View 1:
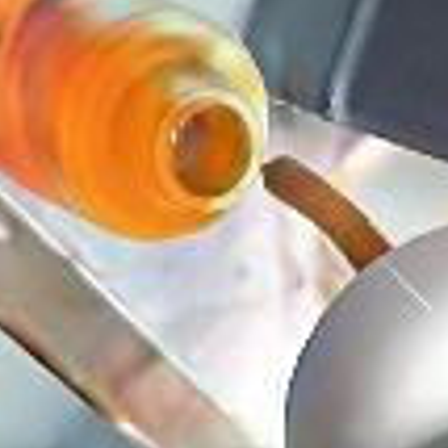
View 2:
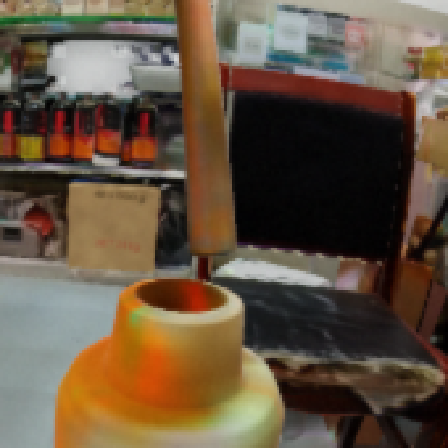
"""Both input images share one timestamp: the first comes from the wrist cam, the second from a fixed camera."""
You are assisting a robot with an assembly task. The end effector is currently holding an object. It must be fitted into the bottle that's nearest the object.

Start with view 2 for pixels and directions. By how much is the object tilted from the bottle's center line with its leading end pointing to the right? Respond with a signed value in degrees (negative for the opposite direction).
12
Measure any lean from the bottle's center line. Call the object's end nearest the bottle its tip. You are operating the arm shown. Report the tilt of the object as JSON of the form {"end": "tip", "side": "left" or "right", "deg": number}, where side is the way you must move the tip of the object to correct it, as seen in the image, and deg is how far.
{"end": "tip", "side": "left", "deg": 12}
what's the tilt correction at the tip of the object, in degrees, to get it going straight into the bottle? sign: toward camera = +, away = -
-11°
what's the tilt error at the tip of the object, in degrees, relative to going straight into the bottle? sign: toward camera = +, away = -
+11°
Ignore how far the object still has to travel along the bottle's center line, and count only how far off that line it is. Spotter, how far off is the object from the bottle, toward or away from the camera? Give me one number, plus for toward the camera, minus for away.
+7 mm
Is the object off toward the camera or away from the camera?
toward the camera
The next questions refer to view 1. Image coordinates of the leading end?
[281, 175]
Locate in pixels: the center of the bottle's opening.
[212, 151]
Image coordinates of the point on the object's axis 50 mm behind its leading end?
[368, 266]
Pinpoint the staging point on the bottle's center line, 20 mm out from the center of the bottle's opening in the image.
[269, 178]
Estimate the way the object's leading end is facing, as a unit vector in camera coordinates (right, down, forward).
[-0.20, -0.36, 0.91]
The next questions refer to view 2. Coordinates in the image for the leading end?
[213, 257]
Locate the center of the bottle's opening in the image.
[181, 295]
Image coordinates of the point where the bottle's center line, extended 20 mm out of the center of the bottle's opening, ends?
[192, 173]
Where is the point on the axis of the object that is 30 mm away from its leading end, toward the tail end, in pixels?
[189, 53]
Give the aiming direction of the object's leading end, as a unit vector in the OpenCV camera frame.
[0.12, 0.97, 0.19]
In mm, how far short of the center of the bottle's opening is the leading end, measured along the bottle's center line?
9 mm
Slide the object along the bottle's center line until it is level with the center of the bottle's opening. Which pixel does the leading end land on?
[207, 315]
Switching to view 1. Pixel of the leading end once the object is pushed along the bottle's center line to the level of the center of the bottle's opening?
[255, 163]
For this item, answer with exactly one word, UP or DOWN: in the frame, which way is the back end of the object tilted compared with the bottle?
DOWN
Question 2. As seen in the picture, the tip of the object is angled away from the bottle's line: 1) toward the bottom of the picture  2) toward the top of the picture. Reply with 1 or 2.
2
